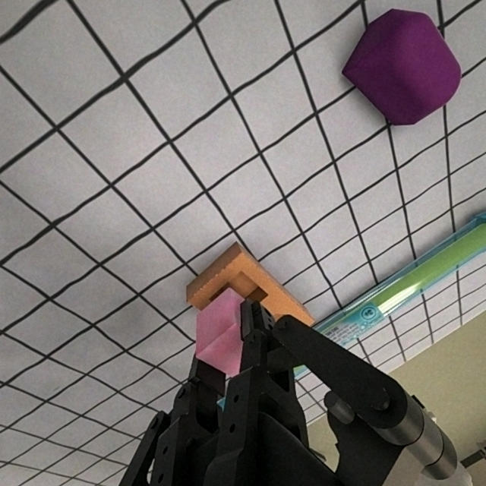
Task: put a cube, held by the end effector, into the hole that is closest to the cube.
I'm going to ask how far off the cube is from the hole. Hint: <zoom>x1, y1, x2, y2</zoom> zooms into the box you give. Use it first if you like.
<zoom>110, 230, 270, 390</zoom>
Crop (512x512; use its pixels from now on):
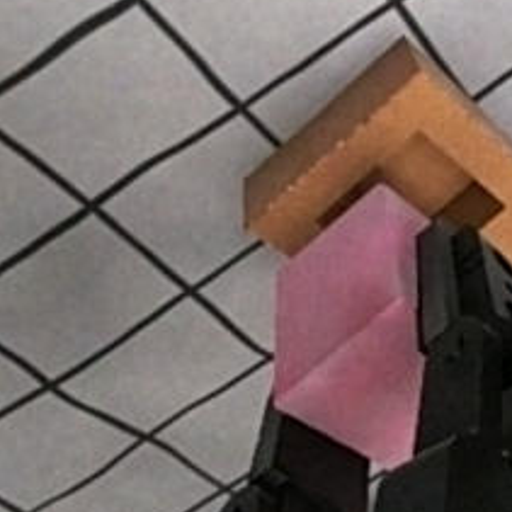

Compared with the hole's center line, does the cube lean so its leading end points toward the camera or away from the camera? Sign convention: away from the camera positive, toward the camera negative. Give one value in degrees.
1

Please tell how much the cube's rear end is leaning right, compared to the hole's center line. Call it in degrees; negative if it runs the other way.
-3

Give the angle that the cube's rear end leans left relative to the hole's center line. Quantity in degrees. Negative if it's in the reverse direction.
3

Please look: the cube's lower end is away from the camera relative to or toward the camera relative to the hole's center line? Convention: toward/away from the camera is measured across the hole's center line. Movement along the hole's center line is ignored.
toward

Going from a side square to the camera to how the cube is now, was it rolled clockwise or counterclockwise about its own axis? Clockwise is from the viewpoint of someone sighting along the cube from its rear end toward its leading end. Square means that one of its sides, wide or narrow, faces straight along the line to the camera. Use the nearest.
counterclockwise
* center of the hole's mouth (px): (413, 213)
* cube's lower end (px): (379, 265)
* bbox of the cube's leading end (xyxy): [272, 179, 480, 341]
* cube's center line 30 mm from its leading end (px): (399, 374)
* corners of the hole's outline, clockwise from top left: (312, 221), (418, 128), (507, 207), (409, 289)
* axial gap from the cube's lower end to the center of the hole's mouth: 17 mm
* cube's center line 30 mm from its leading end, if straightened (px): (406, 373)
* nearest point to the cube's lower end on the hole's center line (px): (428, 260)
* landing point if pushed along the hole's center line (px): (368, 217)
